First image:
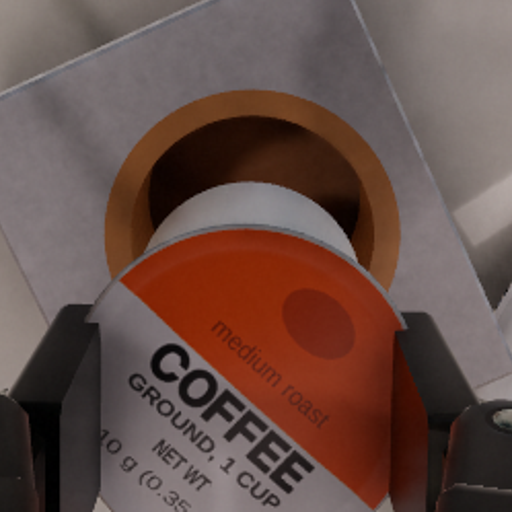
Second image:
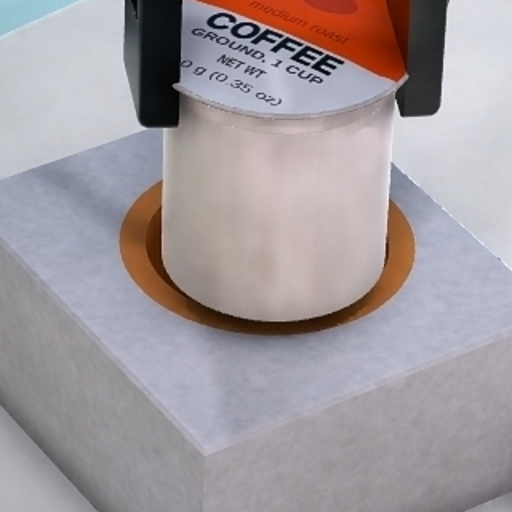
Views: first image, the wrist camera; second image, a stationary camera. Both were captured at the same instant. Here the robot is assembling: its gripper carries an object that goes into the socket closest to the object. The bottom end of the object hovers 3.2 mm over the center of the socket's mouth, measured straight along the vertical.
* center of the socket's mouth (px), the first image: [252, 236]
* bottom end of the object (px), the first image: [249, 290]
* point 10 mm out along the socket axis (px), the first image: [251, 253]
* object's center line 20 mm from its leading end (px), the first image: [247, 331]
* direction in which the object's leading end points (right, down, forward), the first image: [-0.01, -0.09, 1.00]
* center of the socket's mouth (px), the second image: [267, 242]
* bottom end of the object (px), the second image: [273, 258]
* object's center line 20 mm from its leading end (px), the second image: [277, 162]
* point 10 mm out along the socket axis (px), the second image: [269, 196]
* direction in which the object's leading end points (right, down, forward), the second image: [-0.06, 0.81, 0.58]
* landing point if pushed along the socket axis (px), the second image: [272, 273]
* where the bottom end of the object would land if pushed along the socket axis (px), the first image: [250, 284]
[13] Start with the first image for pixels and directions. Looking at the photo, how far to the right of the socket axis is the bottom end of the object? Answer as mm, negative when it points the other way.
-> 0.0
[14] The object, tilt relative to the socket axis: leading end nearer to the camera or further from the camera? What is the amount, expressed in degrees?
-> 1 degree further
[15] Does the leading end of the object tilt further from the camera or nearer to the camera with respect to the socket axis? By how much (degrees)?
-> 1 degree further
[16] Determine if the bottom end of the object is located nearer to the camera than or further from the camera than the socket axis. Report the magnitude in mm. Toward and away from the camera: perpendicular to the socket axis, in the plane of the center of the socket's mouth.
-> 8.6 mm further
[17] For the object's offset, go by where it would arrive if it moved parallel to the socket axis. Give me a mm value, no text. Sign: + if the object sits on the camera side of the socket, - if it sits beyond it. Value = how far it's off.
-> -8.6
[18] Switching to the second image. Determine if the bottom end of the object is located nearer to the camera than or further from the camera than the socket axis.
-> nearer
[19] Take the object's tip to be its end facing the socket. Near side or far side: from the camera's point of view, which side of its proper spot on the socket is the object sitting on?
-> Near side
